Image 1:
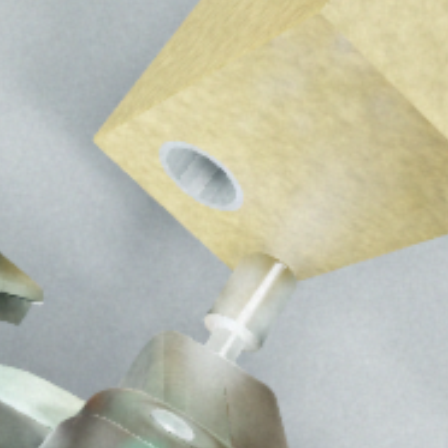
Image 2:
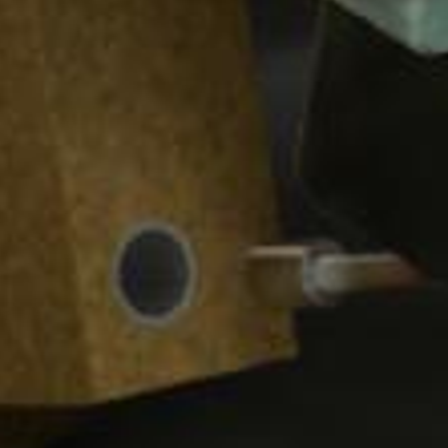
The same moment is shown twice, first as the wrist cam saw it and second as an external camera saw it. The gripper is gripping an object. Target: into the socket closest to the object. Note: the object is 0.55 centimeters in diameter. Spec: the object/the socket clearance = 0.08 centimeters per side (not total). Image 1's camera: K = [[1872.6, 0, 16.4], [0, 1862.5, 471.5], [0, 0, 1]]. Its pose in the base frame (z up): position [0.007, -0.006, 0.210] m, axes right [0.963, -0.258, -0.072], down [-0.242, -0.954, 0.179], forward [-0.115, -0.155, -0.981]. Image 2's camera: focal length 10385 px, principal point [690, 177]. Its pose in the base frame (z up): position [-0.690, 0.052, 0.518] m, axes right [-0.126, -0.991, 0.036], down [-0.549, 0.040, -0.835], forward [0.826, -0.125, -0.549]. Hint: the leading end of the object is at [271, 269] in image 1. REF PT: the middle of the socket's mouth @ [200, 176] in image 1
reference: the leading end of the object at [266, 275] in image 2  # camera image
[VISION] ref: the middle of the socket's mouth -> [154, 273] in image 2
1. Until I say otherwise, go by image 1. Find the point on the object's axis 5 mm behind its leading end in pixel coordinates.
[244, 313]

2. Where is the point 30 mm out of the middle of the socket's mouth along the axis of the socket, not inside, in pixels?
[1, 442]

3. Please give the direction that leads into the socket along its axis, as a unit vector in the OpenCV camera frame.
[0.57, -0.77, 0.28]

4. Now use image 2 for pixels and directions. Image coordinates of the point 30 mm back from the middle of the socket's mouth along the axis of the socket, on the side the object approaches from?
[383, 270]

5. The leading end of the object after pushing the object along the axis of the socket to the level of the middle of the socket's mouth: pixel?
[260, 275]

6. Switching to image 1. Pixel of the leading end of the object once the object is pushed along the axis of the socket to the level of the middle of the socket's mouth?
[276, 262]

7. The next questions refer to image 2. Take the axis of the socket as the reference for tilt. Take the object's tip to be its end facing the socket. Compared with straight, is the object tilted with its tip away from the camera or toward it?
It's tilted with its tip toward the camera.

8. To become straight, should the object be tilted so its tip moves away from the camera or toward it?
It should be tilted so its tip moves away from the camera.

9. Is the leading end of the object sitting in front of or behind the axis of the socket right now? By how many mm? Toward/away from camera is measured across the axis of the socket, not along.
Behind, 11.0 mm

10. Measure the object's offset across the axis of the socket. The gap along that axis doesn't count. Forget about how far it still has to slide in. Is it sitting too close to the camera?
No

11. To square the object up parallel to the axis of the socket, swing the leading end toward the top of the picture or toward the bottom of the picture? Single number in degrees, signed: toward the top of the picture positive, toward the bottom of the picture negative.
1.0
